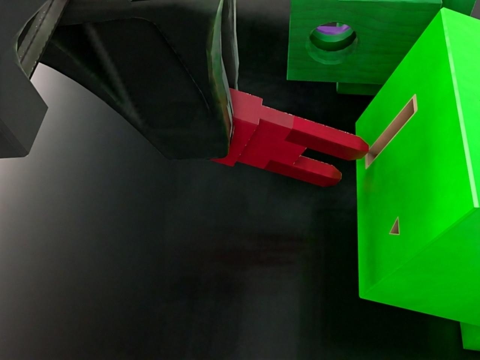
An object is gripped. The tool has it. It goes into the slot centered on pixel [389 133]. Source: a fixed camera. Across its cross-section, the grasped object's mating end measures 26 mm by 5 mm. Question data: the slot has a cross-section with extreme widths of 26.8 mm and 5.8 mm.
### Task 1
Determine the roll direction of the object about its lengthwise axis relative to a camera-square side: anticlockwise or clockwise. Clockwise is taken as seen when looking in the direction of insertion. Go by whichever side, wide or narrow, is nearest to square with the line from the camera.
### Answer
Anticlockwise
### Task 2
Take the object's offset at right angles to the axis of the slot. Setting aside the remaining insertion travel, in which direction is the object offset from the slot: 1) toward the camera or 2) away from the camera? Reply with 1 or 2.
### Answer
2
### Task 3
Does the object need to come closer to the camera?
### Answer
Yes.
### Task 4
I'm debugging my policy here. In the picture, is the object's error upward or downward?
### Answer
Downward
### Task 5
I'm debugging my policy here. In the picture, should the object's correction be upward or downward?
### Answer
Upward
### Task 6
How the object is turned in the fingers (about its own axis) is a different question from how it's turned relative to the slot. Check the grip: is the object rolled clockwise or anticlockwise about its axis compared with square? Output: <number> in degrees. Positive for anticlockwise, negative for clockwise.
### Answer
-6.2
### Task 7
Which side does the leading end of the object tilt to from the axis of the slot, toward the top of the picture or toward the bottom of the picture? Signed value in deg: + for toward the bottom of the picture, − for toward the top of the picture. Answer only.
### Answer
1.2
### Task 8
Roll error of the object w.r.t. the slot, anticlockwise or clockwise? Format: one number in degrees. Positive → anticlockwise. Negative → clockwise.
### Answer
-5.7
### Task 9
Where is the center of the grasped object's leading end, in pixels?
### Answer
(351, 166)
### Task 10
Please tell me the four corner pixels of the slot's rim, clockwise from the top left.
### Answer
(412, 97), (414, 112), (367, 166), (367, 152)
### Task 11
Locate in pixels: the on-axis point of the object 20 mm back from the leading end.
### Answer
(294, 148)
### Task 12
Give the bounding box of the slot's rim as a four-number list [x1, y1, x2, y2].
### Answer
[367, 97, 414, 166]
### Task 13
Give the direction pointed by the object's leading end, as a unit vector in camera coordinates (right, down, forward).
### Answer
[0.94, 0.27, 0.18]
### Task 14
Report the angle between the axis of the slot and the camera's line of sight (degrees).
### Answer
66.3
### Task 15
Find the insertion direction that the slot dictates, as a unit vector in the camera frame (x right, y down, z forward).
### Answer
[0.95, 0.25, 0.18]
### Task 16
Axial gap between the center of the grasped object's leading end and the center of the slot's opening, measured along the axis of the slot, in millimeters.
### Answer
3 mm
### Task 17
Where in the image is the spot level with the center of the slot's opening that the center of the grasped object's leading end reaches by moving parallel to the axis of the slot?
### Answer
(360, 168)
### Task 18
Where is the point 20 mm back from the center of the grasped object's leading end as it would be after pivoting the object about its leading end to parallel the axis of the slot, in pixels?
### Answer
(294, 150)
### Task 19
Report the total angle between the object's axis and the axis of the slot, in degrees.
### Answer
1.3
